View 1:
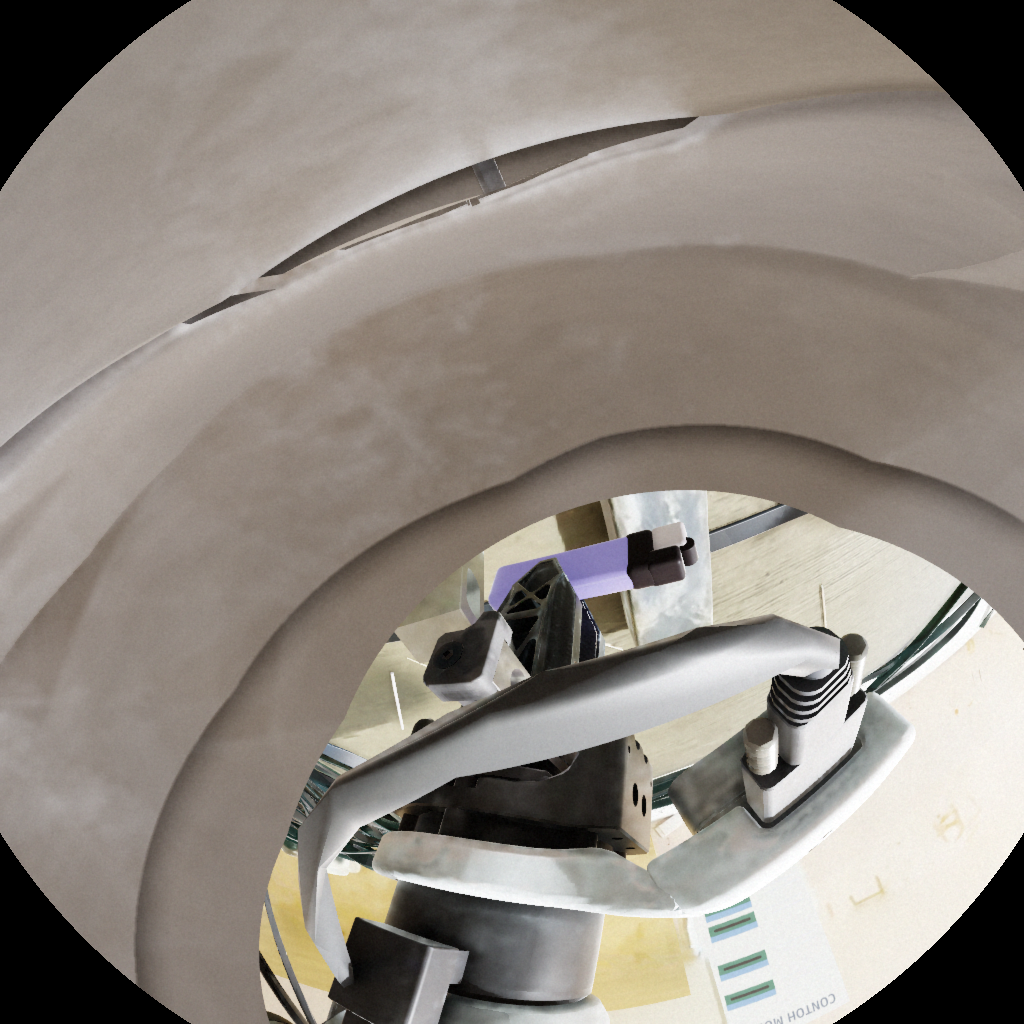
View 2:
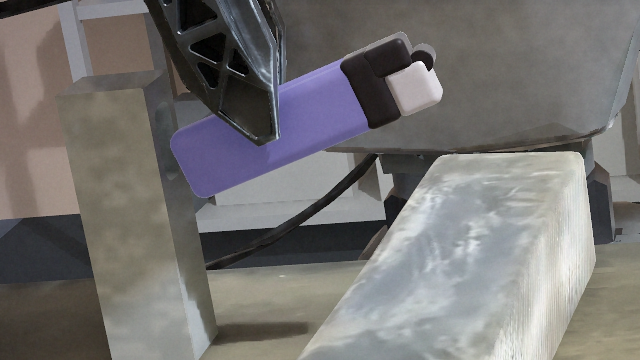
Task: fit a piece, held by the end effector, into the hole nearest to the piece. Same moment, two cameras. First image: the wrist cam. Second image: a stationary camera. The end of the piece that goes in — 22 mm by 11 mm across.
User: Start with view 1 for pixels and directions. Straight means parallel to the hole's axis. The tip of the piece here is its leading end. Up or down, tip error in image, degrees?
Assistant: Up 6.1°
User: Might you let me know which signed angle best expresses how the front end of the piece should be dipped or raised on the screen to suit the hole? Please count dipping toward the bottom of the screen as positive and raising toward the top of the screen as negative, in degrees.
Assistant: +6.1°
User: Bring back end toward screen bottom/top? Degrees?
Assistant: Toward screen top, 6.1°
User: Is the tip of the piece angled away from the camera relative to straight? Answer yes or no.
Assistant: yes
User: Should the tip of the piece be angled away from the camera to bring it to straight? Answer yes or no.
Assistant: no
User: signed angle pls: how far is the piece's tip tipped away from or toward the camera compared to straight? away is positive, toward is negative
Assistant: +16.4°
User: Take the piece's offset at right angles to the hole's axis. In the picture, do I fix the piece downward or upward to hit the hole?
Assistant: Fix it upward in the picture.
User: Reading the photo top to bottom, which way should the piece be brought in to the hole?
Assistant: Toward the top
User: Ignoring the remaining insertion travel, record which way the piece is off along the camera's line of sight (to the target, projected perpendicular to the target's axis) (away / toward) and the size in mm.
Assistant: Away, 10 mm
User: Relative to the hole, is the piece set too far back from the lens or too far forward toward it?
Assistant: Too far back from the lens, 10 mm.
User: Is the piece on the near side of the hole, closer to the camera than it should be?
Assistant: No
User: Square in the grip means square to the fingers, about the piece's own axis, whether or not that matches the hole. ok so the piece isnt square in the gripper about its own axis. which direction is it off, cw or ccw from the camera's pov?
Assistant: ccw
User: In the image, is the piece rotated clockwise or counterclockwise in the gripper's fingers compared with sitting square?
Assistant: counterclockwise
